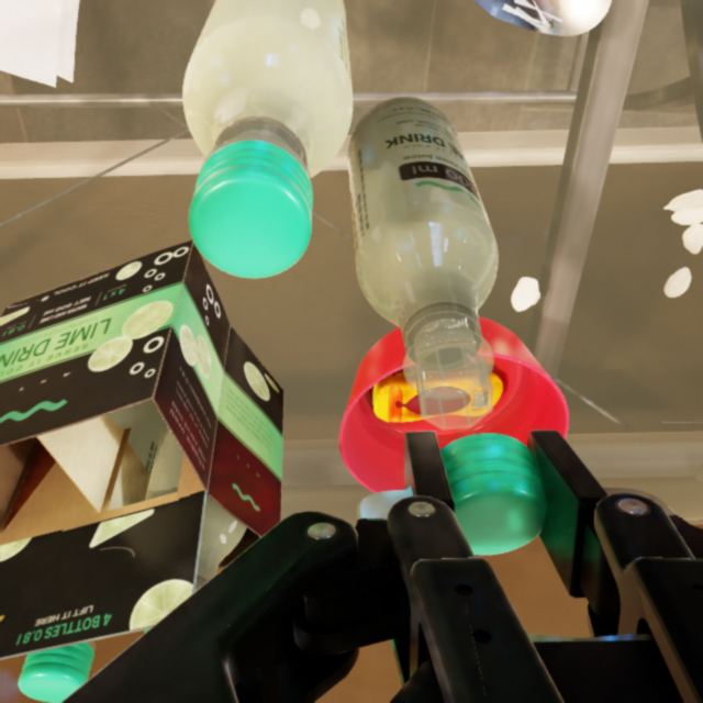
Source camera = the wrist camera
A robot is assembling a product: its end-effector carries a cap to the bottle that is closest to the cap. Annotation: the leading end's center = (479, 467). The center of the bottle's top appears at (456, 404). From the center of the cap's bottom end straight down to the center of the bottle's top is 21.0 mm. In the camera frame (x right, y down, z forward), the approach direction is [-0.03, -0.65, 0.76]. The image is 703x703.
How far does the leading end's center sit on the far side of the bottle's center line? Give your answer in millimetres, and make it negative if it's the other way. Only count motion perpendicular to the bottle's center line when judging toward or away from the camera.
1.5
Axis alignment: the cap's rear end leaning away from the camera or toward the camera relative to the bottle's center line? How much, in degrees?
Toward, 1°
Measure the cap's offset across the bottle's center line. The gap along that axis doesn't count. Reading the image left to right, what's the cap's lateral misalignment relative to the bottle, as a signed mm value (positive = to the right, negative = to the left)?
+2.2 mm
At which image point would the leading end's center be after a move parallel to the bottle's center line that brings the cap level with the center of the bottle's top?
(465, 406)
